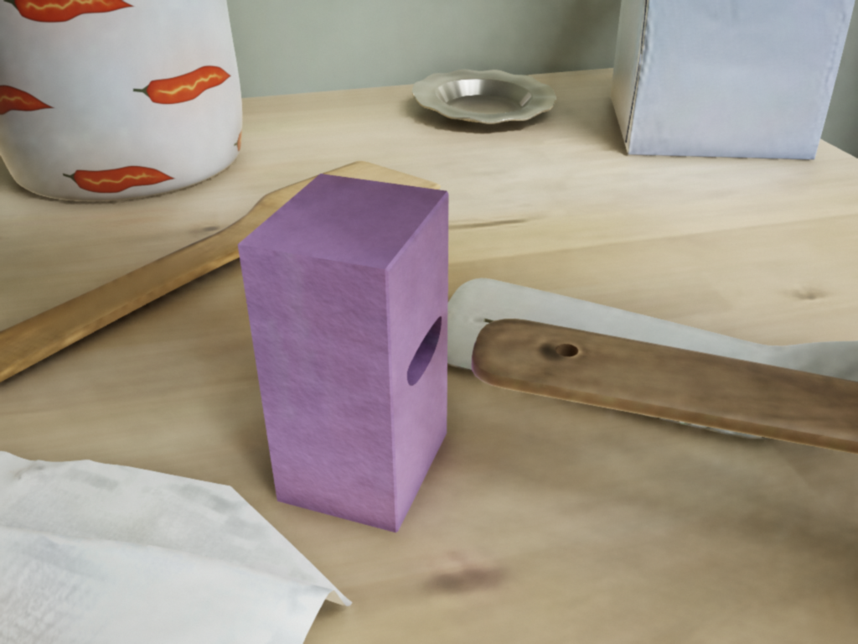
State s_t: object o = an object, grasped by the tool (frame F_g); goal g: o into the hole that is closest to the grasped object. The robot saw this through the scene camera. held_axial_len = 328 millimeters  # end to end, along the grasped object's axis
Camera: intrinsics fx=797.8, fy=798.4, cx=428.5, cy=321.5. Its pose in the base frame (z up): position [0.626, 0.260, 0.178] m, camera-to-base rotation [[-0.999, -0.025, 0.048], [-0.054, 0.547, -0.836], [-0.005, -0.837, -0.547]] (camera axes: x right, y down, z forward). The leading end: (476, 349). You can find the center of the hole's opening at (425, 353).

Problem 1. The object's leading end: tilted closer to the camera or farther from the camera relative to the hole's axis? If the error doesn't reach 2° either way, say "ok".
ok
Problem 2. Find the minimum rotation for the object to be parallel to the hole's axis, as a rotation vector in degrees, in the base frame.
[0, 0, 0]
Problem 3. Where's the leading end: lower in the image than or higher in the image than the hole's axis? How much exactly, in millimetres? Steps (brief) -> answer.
Leading end at (476, 349), hole at (425, 353)
Gap along the axis ≈ 15.3 mm
Pushed straight in, it lands at (424, 339)
Its miss has a component of 13.8 px up in the image
Scale that way ≈ 3.56 px/mm
Offset = 13.8 / 3.56 = 3.9 mm
Final answer: Higher, 3.9 mm
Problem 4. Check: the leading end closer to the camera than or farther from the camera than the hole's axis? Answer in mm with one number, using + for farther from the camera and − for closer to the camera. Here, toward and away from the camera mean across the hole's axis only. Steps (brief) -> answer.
Leading end at (476, 349), hole at (425, 353)
Gap along the axis ≈ 15.3 mm
Pushed straight in, it lands at (424, 339)
Its miss has a component of 3.6 px closer to the camera
Scale that way ≈ 0.98 px/mm
Offset = 3.6 / 0.98 = 3.7 mm
Final answer: -3.7
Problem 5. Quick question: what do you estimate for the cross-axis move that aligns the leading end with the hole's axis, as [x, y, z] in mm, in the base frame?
[-0.2, -0.6, -5.3]
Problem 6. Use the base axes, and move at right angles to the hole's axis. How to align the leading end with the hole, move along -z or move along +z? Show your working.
Move down in the image ≈ 3.9 mm, along [0.16, 0.57, -0.80]
Move farther from the camera ≈ 3.6 mm, along [-0.22, -0.77, -0.60]
z: 3.9 × -0.8 + 3.6 × -0.6 = -5.3 mm
Final answer: -z
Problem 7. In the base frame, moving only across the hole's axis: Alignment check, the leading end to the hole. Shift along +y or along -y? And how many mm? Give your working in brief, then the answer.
Move down in the image ≈ 3.9 mm, along [0.16, 0.57, -0.80]
Move farther from the camera ≈ 3.6 mm, along [-0.22, -0.77, -0.60]
y: 3.9 × 0.57 + 3.6 × -0.77 = -0.5 mm
Final answer: -y, 0.5 mm
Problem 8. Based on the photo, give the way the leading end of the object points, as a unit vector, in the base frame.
[0.96, -0.27, 0.00]
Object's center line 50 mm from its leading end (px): (664, 385)
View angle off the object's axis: 78°
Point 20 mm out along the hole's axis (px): (493, 367)
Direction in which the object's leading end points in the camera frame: [-0.95, -0.17, 0.27]
